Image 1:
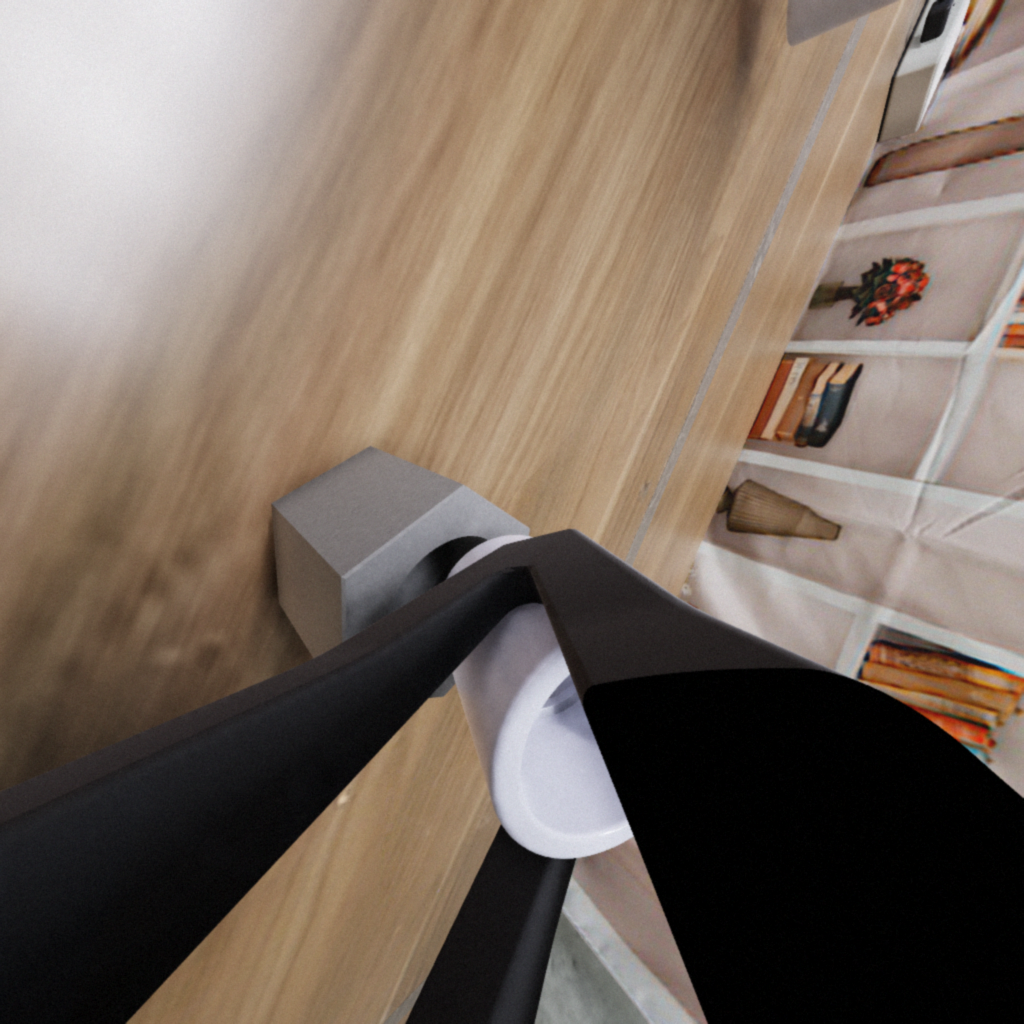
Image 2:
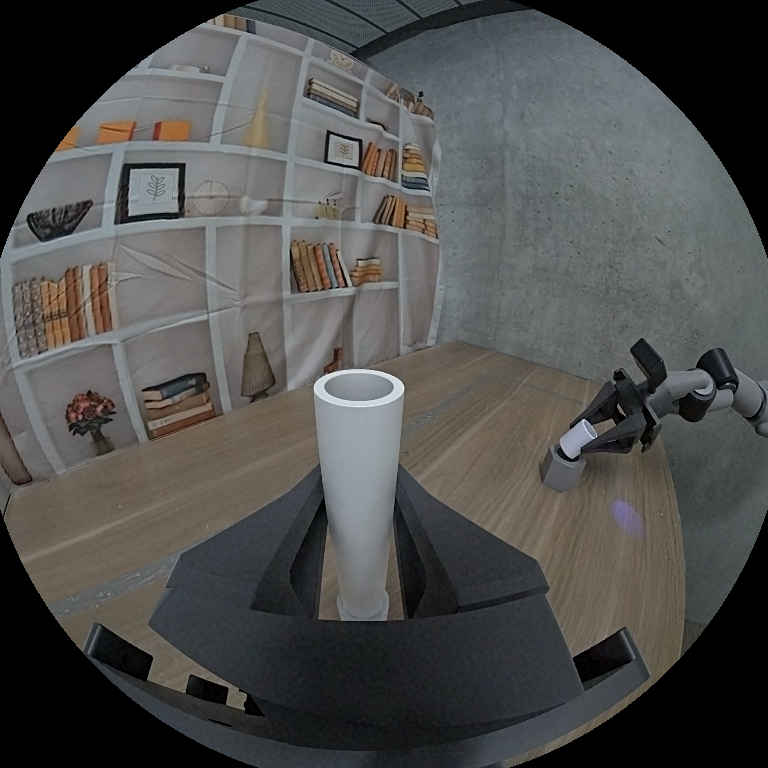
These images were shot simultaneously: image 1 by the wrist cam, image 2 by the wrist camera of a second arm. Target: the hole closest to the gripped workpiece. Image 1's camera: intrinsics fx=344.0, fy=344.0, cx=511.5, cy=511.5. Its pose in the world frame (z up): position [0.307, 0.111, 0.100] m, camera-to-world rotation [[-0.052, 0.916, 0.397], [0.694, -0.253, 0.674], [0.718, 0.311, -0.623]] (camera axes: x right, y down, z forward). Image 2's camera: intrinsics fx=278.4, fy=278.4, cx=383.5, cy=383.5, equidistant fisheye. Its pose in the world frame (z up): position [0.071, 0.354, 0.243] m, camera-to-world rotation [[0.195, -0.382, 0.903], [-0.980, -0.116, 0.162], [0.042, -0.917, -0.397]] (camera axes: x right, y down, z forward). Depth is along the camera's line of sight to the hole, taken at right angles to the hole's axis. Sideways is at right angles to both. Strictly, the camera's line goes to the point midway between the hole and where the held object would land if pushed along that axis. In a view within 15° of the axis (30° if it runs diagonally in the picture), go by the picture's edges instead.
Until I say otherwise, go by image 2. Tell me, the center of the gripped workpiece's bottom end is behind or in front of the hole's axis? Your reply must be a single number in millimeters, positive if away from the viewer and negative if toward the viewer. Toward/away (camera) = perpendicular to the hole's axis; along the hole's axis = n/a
-7
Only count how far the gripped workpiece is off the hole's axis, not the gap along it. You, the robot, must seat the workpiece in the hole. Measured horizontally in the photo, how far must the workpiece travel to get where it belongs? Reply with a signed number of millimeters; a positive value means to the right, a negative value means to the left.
+5 mm
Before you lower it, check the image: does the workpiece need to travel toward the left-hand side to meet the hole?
No
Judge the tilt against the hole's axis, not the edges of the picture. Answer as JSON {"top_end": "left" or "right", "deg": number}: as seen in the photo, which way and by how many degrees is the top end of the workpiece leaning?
{"top_end": "right", "deg": 29}
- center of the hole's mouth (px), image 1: (453, 603)
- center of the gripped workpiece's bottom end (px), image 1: (507, 601)
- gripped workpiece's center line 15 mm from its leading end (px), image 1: (533, 633)
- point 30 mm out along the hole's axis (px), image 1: (550, 678)
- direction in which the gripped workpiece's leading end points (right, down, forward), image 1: [-0.34, -0.17, 0.93]
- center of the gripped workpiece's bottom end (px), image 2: (566, 448)
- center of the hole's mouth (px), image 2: (567, 454)
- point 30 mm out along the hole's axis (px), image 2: (575, 435)
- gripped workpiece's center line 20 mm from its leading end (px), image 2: (577, 439)
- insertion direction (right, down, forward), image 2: [-0.04, 0.92, 0.40]
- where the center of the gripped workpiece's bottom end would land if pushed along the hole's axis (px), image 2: (563, 455)
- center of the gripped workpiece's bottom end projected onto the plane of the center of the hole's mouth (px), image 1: (477, 581)
